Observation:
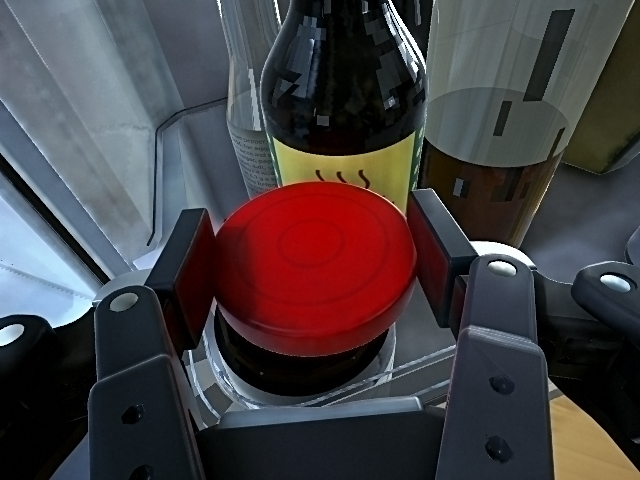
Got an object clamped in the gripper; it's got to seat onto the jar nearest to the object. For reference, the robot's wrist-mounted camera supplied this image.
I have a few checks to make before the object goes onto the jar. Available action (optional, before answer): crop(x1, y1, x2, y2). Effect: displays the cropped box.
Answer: crop(120, 100, 500, 480)
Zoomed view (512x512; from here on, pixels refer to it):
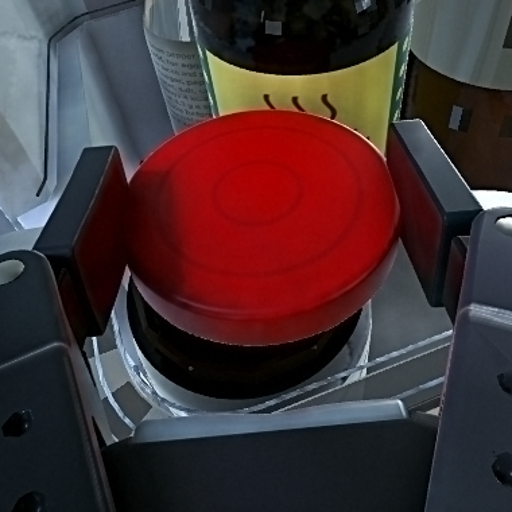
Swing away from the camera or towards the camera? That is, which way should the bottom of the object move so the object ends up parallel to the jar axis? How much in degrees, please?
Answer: away, 4°
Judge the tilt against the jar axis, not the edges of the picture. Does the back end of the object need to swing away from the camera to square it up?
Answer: No
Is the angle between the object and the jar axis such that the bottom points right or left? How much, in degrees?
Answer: left, 1°
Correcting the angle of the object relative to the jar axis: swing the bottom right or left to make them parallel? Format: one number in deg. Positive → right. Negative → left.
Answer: 1
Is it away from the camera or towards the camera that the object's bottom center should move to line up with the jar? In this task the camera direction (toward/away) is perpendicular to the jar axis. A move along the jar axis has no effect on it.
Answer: towards
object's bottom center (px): (261, 223)
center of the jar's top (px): (240, 262)
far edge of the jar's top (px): (227, 180)
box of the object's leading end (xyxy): [128, 138, 398, 346]
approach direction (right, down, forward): [0.08, 0.65, 0.76]
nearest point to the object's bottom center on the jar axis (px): (234, 231)
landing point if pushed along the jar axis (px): (266, 254)
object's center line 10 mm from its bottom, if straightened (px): (257, 196)
